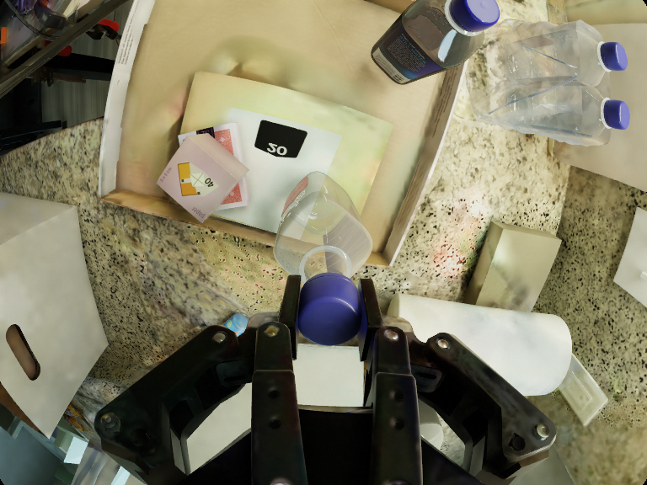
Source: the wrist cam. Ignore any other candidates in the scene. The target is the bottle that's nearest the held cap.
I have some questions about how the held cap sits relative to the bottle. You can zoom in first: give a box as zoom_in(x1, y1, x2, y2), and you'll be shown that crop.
zoom_in(270, 220, 380, 330)
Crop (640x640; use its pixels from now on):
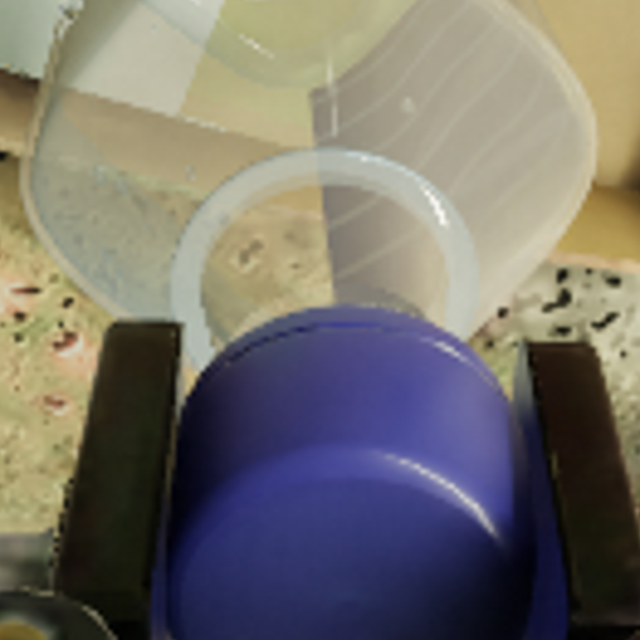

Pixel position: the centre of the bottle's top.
[335, 386]

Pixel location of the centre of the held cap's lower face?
[346, 444]

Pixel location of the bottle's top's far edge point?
[346, 481]

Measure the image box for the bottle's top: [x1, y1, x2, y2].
[217, 284, 453, 480]

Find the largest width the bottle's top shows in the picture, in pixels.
239 px

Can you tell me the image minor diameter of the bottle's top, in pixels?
196 px

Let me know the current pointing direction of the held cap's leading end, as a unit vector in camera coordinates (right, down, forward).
[0.01, -0.41, 0.91]

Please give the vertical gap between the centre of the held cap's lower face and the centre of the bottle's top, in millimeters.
17.4 mm

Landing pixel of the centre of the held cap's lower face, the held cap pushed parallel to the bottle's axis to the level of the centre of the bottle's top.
[334, 339]

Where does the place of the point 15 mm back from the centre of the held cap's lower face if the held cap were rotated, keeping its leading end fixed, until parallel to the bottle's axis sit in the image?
[360, 554]

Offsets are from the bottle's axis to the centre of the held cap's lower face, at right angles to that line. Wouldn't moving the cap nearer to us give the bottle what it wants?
No

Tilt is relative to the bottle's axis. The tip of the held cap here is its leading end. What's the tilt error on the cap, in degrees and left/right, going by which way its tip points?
4° right

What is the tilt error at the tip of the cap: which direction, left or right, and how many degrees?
Right, 4°

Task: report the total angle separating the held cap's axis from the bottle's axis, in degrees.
4°
